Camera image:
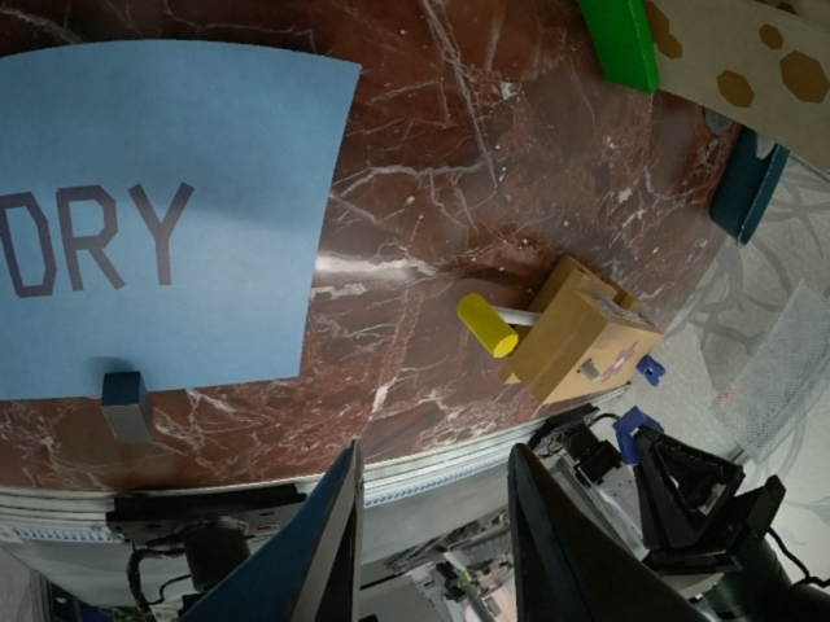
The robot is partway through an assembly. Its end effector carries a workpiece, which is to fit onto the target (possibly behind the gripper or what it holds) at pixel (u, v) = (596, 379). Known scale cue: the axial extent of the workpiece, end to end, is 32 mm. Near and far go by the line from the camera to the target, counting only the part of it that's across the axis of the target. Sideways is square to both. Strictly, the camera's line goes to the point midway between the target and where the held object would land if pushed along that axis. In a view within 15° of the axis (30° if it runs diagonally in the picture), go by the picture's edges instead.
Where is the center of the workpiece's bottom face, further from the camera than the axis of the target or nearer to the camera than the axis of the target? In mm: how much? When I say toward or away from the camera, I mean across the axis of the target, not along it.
Can't tell exactly from this view: somewhere between 11 mm nearer and 6 mm further. A closer look or another angle would help.
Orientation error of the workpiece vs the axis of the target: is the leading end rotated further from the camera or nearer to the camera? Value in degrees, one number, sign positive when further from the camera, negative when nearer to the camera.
-7
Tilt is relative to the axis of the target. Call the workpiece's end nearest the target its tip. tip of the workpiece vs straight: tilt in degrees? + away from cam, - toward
-7°
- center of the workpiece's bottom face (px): [623, 415]
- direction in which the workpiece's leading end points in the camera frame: [-0.46, -0.71, 0.53]
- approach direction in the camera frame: [-0.46, -0.61, 0.65]
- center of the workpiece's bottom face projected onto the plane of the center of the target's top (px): [593, 381]
